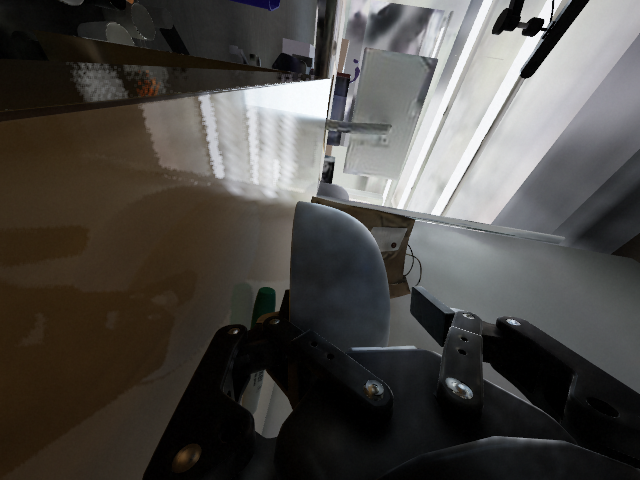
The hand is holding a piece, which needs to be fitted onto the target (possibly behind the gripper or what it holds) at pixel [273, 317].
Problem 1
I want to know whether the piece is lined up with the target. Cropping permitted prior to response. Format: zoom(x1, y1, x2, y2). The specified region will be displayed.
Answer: zoom(150, 130, 490, 470)
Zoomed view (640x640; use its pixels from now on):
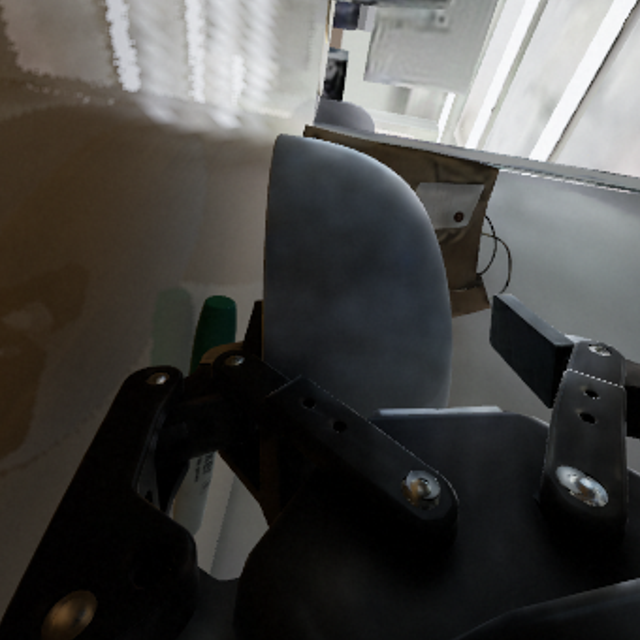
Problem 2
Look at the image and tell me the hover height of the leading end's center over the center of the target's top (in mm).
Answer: 21 mm
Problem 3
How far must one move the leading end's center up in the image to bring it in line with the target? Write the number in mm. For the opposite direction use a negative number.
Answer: -24
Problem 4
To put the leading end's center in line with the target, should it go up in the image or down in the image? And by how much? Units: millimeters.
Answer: Down, 24 mm
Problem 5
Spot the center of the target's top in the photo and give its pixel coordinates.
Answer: (231, 353)
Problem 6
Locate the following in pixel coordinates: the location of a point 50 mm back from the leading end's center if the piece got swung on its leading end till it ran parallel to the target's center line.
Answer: (380, 328)
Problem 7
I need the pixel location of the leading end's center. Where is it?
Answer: (282, 310)
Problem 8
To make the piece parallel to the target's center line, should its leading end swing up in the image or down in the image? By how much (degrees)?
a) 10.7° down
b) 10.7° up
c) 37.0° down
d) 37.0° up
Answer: b
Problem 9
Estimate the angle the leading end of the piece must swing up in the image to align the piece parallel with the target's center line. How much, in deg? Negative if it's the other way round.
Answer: 10.7
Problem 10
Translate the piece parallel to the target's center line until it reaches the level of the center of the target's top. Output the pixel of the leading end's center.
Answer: (241, 302)
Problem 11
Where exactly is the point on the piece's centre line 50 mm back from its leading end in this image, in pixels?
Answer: (380, 308)
